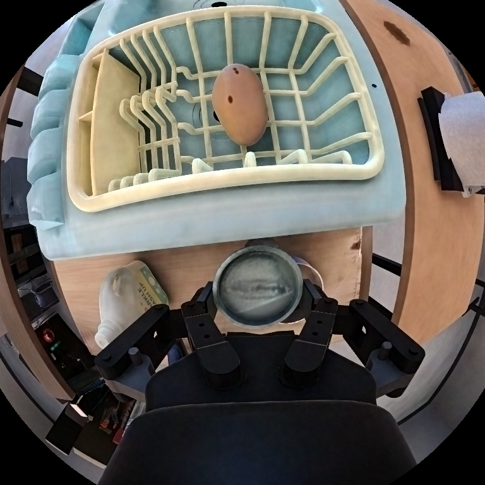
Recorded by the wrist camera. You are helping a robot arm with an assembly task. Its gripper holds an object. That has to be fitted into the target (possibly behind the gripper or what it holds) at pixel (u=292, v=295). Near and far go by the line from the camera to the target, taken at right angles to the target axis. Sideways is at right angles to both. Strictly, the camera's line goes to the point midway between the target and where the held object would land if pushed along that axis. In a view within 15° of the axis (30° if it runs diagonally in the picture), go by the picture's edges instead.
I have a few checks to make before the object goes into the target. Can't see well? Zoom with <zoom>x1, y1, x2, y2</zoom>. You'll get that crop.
<zoom>140, 150, 420, 430</zoom>
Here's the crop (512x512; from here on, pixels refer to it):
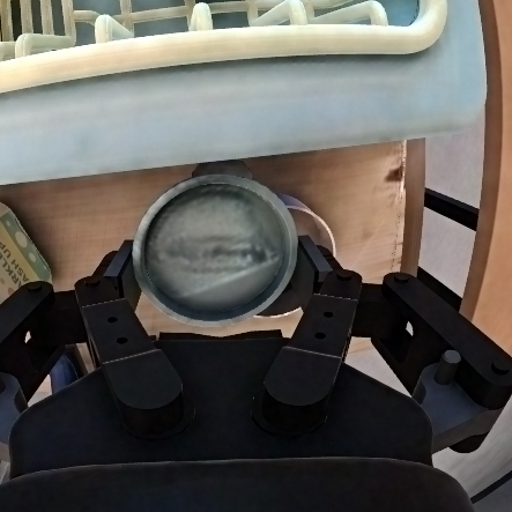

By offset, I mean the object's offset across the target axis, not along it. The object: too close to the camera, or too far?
Too close

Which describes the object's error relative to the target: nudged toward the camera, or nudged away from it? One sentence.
It's nudged toward the camera.

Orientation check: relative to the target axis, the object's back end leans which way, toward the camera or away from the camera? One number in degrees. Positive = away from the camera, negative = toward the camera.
-1

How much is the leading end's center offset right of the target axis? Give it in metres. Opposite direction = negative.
-0.022

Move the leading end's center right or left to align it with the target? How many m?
right, 0.022 m

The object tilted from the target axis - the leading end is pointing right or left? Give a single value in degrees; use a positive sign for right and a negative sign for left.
-1

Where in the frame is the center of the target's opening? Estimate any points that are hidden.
(278, 266)

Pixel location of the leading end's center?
(215, 249)

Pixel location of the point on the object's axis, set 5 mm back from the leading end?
(216, 254)

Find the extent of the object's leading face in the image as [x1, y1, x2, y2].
[145, 181, 282, 308]

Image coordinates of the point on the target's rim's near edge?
(254, 214)

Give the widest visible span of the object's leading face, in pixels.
137 px

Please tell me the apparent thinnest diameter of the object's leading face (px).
125 px

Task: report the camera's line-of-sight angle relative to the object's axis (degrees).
24 deg

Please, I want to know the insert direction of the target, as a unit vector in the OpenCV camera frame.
[-0.04, -0.19, 0.98]

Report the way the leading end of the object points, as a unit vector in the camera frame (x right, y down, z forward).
[-0.05, -0.18, 0.98]

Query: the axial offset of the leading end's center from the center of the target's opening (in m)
0.018 m

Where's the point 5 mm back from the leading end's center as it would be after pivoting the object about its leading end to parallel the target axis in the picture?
(216, 254)

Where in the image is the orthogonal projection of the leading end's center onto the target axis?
(289, 284)

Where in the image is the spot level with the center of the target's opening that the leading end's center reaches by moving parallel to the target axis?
(210, 233)
